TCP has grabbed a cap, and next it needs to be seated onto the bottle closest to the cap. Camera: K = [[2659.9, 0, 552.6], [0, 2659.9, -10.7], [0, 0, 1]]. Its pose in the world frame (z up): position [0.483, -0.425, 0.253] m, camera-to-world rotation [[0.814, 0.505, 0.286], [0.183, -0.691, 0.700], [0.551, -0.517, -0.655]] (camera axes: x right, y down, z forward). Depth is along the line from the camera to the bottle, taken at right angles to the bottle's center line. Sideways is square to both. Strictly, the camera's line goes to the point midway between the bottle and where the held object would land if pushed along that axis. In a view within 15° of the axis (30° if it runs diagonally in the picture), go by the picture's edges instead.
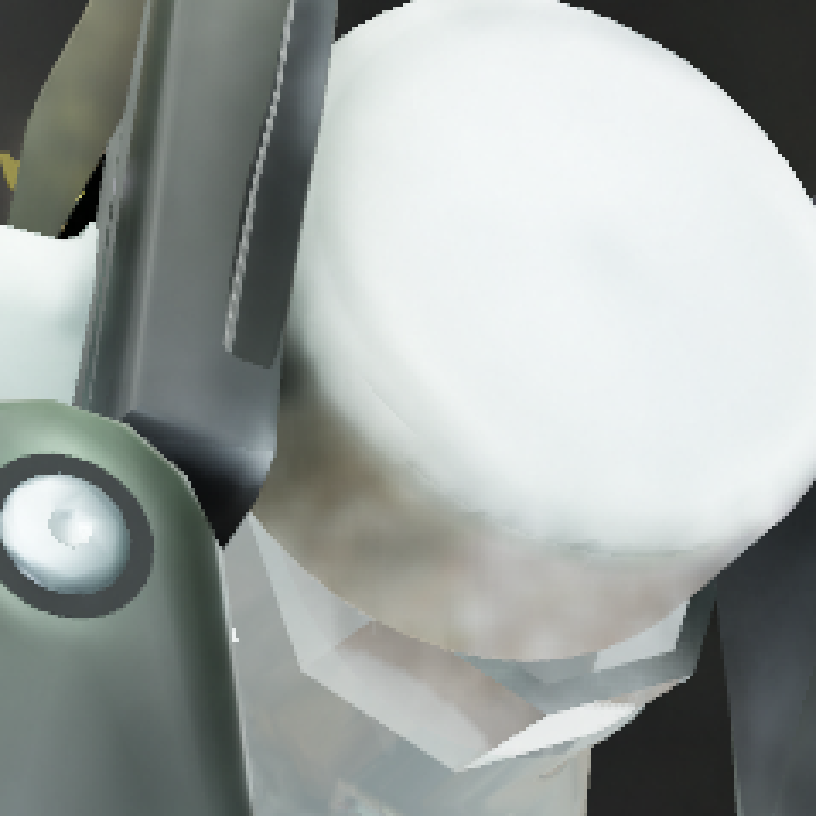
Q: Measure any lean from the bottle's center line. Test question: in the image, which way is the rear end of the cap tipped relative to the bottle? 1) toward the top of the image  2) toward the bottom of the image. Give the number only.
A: 1

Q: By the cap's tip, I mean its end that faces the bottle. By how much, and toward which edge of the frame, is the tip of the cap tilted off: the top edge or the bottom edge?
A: 6° toward the bottom edge

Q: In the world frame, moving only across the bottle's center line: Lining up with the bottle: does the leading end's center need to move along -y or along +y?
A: -y

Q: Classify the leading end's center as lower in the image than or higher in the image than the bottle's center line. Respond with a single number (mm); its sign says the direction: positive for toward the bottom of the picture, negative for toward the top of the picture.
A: -6

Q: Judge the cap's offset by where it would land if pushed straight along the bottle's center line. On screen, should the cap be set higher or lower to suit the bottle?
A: lower

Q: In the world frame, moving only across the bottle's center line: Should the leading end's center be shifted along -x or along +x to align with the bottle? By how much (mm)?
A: +x, 7 mm

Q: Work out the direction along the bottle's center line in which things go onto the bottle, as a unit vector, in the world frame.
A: [0.00, 0.00, -1.00]

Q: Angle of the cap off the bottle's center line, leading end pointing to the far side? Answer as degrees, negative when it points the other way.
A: +5

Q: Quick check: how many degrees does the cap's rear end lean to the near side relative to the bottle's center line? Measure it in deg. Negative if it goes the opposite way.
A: +5

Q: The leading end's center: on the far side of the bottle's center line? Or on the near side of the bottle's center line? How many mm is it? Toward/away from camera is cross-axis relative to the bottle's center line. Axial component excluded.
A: Near side, 3 mm

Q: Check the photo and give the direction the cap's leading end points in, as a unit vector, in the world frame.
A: [0.14, 0.02, -0.99]
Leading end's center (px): (472, 370)
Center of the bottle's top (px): (538, 475)
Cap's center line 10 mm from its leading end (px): (562, 267)
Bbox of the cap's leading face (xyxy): [180, 112, 743, 664]
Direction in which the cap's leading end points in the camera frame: [-0.43, 0.57, 0.70]
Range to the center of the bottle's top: 13.4 cm
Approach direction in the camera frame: [-0.55, 0.52, 0.65]
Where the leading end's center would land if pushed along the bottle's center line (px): (431, 403)
